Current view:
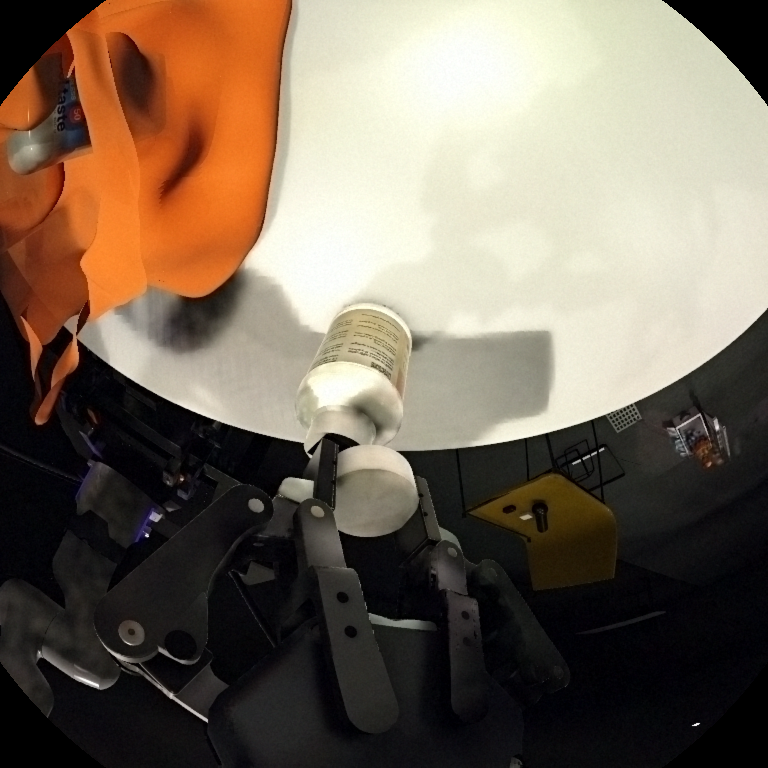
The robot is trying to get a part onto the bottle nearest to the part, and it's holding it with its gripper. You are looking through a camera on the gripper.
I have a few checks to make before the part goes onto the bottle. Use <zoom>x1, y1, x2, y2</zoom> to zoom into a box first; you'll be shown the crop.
<zoom>260, 360, 470, 570</zoom>
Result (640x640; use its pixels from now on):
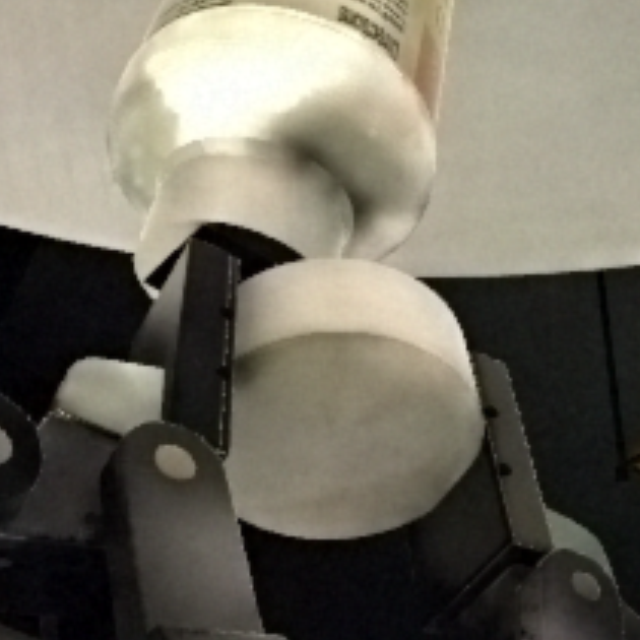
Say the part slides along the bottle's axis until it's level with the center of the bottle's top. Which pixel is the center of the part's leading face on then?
[343, 299]
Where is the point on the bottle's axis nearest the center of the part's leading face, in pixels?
[210, 355]
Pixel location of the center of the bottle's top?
[230, 285]
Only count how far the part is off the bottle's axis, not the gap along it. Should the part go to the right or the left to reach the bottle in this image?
The left
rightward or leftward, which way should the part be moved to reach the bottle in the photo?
leftward
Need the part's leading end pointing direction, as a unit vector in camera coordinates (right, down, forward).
[-0.09, -0.40, 0.91]
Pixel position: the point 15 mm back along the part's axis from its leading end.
[334, 445]
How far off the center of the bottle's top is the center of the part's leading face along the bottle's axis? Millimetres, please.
13 mm
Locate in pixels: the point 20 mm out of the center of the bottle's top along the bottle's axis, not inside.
[198, 399]
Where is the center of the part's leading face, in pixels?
[328, 371]
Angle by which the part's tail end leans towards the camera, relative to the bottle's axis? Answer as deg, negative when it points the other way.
+21
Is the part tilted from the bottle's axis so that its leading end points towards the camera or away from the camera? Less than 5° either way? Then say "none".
Away
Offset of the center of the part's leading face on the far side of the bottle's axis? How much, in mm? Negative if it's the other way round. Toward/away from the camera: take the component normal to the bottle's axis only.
-4
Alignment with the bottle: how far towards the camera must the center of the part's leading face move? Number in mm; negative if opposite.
-4
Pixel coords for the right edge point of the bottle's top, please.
[330, 310]
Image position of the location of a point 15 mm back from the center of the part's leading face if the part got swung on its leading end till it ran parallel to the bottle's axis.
[310, 465]
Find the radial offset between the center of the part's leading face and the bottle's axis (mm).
17 mm
